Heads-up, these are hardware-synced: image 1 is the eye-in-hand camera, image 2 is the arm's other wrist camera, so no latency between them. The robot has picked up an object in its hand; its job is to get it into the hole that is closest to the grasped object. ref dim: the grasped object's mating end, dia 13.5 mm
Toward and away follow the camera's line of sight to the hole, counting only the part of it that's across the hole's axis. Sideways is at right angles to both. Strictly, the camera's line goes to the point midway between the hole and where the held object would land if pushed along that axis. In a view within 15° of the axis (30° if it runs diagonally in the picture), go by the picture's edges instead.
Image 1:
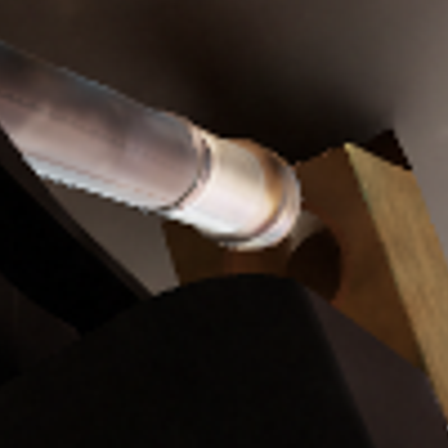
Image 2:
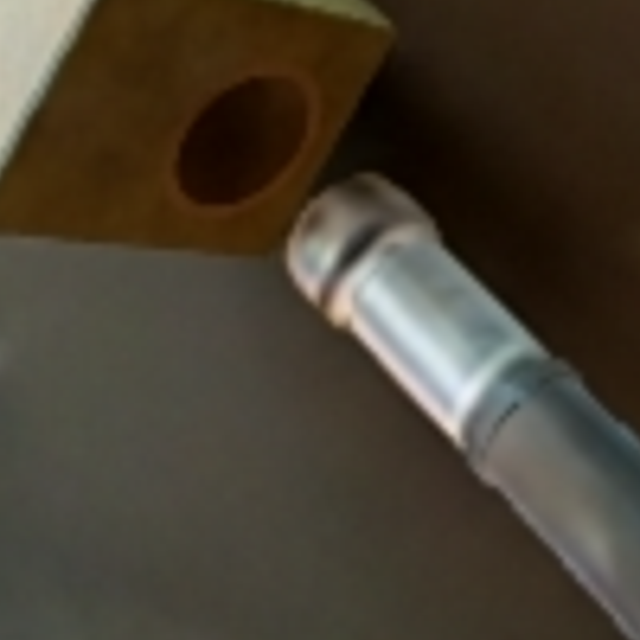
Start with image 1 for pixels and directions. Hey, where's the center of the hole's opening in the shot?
(286, 266)
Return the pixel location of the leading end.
(257, 200)
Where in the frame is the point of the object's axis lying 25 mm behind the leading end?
(178, 170)
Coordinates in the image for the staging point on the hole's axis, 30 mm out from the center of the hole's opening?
(194, 240)
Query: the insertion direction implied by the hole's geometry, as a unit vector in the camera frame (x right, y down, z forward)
[0.50, 0.25, 0.83]
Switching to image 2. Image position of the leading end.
(335, 222)
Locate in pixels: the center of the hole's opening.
(244, 141)
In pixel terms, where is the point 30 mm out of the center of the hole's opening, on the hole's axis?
(418, 323)
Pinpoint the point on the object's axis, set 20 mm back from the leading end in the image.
(454, 347)
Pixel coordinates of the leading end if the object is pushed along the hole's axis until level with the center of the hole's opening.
(283, 168)
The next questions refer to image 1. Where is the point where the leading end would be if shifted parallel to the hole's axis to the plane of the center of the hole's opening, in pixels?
(285, 210)
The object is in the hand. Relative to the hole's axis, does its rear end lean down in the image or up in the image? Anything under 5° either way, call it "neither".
neither
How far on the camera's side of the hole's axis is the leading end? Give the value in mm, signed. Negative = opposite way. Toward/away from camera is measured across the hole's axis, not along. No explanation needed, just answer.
-2.5
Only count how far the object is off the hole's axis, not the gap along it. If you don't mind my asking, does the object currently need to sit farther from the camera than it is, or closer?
closer
